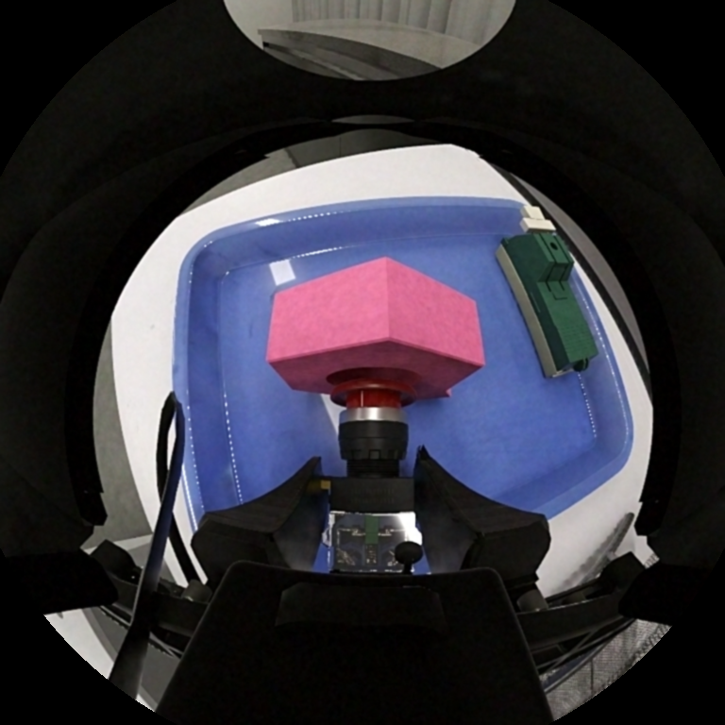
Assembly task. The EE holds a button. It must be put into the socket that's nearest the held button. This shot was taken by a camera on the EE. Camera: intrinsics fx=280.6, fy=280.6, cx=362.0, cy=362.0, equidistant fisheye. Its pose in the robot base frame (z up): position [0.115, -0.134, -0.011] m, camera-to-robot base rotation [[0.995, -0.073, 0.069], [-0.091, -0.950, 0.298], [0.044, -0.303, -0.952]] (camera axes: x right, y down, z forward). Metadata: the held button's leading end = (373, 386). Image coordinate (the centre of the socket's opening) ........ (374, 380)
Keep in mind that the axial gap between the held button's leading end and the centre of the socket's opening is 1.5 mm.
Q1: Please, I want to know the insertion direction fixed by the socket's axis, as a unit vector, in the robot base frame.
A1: [0.10, 1.00, 0.00]
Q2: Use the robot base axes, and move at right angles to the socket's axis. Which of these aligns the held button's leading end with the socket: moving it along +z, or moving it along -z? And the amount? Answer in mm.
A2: +z, 5.0 mm
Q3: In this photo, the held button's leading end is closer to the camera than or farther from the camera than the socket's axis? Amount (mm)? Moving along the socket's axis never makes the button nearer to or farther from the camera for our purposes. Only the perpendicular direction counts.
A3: Farther, 5.0 mm
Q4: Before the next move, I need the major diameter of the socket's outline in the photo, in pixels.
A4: 96 px
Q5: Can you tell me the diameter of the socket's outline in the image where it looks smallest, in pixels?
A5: 24 px
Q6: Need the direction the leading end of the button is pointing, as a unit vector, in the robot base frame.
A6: [0.11, 0.99, -0.09]
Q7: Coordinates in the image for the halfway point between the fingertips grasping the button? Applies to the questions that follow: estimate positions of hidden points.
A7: (369, 475)
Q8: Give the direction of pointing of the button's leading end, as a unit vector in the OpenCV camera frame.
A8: [0.02, -0.92, 0.39]
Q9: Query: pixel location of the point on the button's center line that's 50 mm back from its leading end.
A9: (372, 504)
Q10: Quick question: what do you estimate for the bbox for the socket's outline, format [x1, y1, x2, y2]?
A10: [326, 366, 422, 390]
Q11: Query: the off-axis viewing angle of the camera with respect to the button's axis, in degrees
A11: 72°
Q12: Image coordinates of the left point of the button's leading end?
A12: (337, 386)
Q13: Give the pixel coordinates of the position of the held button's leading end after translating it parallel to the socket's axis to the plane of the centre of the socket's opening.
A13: (373, 383)
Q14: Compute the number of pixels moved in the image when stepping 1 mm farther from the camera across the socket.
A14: 0.6
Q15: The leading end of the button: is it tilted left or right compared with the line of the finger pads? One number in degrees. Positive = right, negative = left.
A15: -1
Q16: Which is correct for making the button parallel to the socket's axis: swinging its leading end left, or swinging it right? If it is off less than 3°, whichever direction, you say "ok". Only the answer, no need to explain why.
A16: ok
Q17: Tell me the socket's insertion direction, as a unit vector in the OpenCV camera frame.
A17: [0.01, -0.95, 0.30]
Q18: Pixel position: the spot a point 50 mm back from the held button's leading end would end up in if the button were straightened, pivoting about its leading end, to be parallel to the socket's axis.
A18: (373, 503)
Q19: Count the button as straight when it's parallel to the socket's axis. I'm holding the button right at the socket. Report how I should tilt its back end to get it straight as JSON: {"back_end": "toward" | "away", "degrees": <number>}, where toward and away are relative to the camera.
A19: {"back_end": "away", "degrees": 5}
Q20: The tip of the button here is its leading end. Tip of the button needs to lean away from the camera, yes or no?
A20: No
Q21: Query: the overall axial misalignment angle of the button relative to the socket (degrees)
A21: 5°
